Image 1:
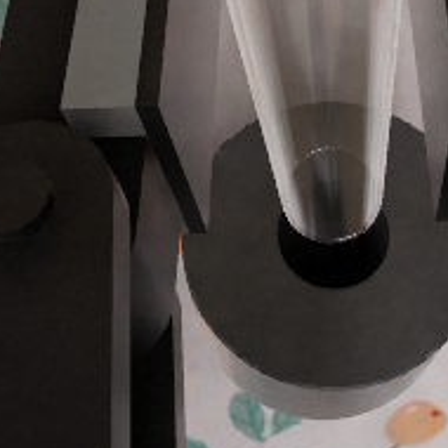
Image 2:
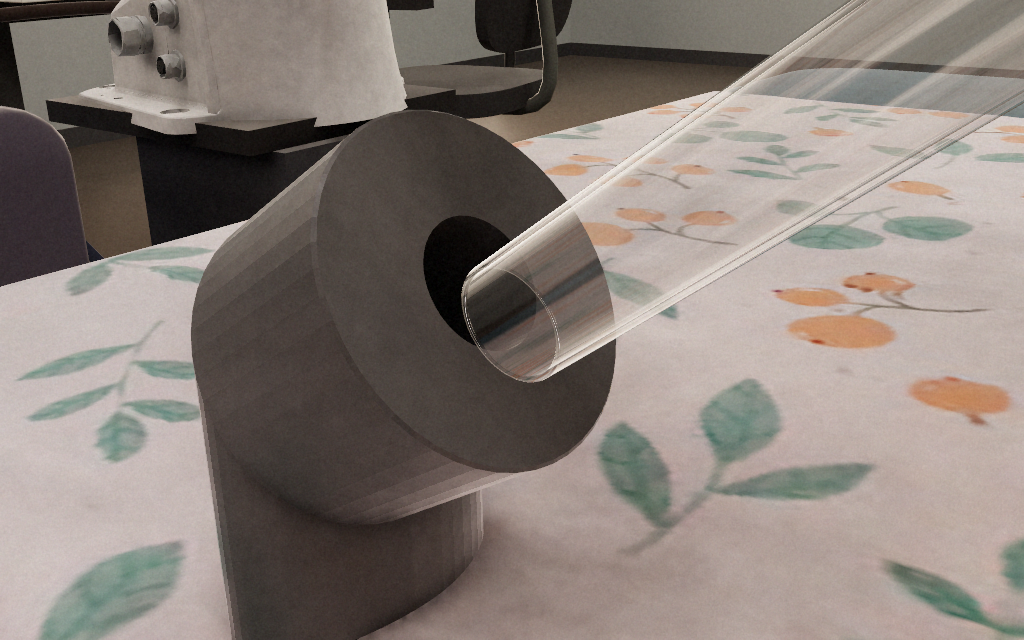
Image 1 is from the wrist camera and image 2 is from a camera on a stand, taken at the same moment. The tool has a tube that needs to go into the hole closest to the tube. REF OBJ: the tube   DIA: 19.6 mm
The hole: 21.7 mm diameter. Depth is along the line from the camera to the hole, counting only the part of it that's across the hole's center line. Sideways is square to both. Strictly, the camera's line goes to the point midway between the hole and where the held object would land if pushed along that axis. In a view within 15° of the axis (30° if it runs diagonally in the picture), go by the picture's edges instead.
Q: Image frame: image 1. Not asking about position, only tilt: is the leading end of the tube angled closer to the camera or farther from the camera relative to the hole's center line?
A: farther
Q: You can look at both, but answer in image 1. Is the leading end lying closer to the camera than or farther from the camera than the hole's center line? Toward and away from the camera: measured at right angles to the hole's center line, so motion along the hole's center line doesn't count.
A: farther
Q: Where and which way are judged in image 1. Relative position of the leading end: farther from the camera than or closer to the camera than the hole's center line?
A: farther
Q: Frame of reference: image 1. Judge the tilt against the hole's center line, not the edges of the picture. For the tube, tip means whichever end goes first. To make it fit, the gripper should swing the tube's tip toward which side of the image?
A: Left
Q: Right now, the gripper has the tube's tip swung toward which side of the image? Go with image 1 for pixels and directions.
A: Right
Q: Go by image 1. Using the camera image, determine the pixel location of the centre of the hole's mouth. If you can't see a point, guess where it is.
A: [333, 233]
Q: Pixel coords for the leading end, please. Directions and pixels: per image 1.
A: [331, 194]
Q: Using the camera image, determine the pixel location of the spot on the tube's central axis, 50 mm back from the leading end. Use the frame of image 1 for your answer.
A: [323, 91]
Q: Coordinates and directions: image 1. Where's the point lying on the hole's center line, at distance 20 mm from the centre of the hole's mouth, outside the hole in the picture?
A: [340, 194]
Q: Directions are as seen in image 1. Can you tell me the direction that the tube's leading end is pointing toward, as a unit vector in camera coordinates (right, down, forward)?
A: [0.02, 0.41, 0.91]
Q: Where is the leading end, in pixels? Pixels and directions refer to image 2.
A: [511, 322]
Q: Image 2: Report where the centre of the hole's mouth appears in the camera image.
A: [482, 282]
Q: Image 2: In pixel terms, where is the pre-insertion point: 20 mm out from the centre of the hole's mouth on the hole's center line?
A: [573, 229]
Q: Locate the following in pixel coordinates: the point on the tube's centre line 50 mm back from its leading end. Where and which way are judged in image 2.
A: [787, 143]
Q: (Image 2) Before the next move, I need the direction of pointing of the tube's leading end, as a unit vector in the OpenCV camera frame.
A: [-0.66, 0.43, 0.62]
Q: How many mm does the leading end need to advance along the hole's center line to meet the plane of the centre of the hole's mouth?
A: 1.6 mm
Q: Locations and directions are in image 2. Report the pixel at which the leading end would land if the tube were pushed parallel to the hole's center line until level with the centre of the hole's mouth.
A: [504, 325]
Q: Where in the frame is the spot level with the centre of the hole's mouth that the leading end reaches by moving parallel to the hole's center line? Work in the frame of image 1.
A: [331, 197]
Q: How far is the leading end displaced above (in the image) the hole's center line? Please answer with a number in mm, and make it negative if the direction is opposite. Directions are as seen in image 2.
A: -7.3
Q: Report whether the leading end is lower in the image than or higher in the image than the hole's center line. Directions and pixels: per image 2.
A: lower
